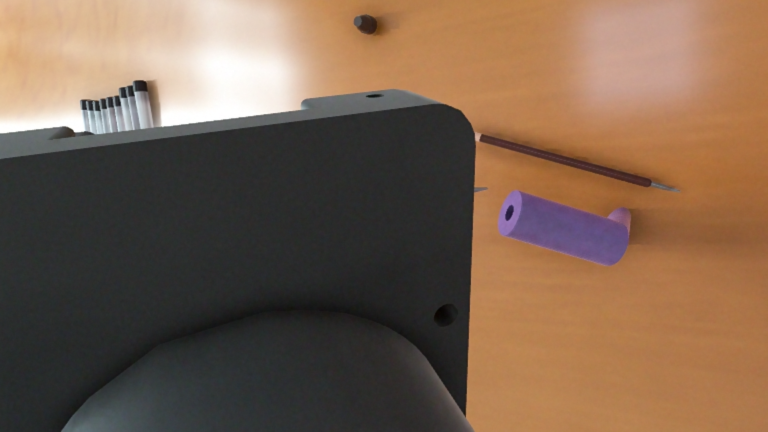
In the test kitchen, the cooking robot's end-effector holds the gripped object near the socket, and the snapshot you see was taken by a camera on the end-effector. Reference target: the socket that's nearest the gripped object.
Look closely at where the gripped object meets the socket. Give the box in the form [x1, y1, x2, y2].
[440, 160, 540, 260]
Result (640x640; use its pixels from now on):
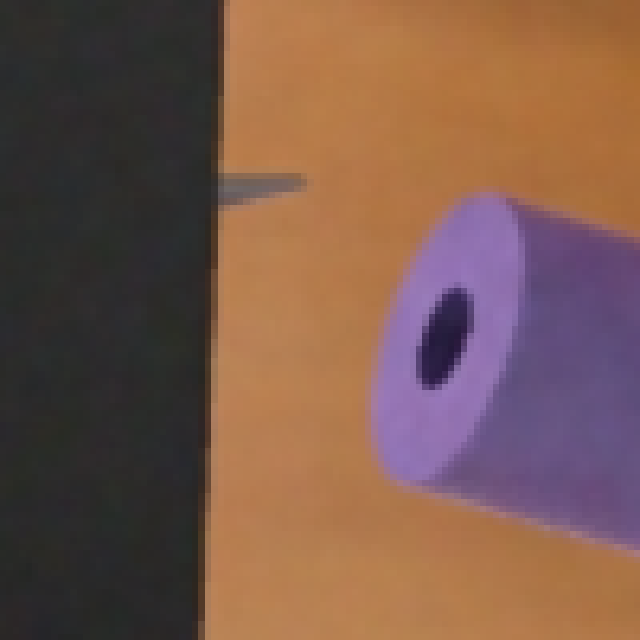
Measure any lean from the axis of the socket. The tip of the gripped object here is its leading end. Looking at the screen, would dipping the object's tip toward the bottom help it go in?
Yes
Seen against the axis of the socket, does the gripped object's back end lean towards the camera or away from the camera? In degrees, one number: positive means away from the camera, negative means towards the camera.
-5
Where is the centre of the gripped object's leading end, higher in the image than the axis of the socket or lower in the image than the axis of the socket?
higher
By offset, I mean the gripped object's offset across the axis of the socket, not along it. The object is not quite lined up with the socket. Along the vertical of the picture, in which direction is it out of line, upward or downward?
Upward
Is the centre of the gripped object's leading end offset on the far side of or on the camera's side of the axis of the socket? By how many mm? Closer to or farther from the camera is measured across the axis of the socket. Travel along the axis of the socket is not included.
8.0 mm to the far side
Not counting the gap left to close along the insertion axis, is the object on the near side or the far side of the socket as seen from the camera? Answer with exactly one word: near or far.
far
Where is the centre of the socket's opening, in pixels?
(444, 338)
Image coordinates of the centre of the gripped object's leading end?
(309, 180)
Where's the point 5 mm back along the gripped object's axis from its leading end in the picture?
(229, 190)
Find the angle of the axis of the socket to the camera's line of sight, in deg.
67
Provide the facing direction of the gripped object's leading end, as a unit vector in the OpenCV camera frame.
[0.98, -0.12, 0.19]
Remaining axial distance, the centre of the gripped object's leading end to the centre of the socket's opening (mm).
7.4 mm
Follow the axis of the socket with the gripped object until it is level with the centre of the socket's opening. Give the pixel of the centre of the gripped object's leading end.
(425, 216)
